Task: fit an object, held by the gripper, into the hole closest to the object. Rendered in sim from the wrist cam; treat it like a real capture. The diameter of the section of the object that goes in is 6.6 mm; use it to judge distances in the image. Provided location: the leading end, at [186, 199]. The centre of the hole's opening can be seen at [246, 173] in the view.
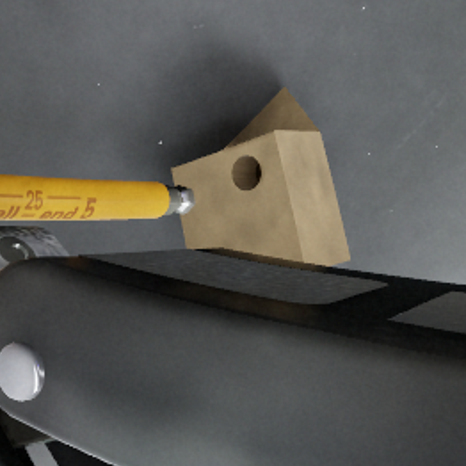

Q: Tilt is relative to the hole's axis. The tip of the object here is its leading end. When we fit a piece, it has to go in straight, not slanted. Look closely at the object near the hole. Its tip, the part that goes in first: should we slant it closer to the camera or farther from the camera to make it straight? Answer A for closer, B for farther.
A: A
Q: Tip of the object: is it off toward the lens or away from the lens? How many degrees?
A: Away from the lens, 5°
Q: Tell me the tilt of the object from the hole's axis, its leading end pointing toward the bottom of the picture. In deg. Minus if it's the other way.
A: 2
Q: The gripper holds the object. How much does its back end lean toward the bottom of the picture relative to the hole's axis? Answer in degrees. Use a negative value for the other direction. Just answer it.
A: -2
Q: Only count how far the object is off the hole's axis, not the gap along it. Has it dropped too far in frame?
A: Yes
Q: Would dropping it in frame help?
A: No
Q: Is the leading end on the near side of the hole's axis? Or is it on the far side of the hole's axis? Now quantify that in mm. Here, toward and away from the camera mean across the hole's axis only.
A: 4.7 mm to the near side
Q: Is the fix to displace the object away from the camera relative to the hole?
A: Yes
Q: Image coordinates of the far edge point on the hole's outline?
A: [231, 174]
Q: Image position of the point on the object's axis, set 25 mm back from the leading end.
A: [114, 199]
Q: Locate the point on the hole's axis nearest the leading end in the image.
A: [169, 175]
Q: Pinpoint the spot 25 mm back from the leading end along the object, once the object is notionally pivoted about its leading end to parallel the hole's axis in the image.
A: [106, 203]
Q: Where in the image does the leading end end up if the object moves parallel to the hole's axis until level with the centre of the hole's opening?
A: [262, 193]
